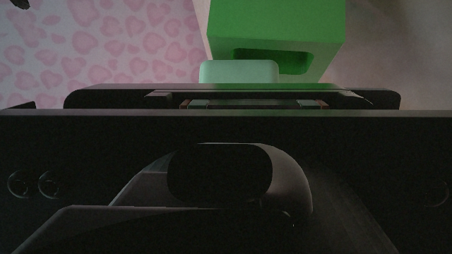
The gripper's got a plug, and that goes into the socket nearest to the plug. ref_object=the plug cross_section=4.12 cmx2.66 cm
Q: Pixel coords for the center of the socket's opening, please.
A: (270, 62)
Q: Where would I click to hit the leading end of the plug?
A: (239, 70)
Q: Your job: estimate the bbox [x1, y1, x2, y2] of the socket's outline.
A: [229, 47, 316, 75]
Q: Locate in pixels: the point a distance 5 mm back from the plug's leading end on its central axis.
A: (238, 78)
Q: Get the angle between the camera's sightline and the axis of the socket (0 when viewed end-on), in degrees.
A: 64
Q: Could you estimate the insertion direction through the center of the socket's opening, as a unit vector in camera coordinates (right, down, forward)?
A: [0.10, -0.97, 0.22]
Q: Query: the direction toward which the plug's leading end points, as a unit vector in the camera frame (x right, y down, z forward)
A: [0.03, -0.94, 0.33]
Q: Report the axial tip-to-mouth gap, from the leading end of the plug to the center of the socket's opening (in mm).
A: 4
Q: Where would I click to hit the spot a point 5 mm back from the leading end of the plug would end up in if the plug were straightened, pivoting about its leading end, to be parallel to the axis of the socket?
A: (238, 79)
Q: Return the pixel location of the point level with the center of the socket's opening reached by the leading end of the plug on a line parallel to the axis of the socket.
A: (239, 64)
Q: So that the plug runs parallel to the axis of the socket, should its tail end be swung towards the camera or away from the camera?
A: Away
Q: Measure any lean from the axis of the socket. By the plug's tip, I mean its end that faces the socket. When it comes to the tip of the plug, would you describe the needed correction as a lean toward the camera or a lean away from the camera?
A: Toward
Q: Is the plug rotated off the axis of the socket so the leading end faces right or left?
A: Left
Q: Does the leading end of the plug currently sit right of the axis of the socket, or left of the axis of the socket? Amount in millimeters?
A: 16 mm left
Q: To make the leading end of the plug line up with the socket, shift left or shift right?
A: Right
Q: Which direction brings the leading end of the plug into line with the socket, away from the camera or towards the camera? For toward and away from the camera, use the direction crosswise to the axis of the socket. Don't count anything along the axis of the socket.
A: Towards
